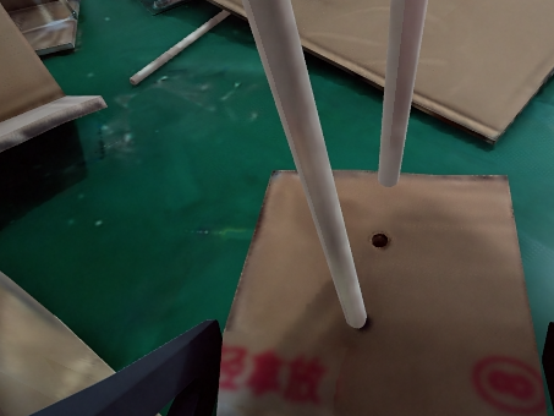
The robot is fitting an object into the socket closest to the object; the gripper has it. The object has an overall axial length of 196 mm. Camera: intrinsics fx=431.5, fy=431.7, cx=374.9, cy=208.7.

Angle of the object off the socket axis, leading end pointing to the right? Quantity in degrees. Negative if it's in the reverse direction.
-3

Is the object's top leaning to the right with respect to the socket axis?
Yes

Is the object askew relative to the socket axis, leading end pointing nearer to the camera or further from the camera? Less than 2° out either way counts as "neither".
Further

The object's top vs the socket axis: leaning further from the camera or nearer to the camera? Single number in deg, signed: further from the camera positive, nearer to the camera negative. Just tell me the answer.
-15

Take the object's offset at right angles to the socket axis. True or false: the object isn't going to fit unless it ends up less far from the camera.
True

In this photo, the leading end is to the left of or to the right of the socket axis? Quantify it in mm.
Right, 2 mm

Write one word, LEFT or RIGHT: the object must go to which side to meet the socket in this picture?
LEFT

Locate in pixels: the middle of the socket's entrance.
(379, 240)

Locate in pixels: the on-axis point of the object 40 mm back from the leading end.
(403, 45)

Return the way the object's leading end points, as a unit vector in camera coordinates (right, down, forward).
[-0.03, 0.41, 0.91]

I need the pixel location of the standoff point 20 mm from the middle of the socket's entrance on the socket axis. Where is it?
(378, 190)

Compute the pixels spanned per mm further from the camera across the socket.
3.1

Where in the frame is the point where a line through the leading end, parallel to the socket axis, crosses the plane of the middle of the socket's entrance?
(388, 238)
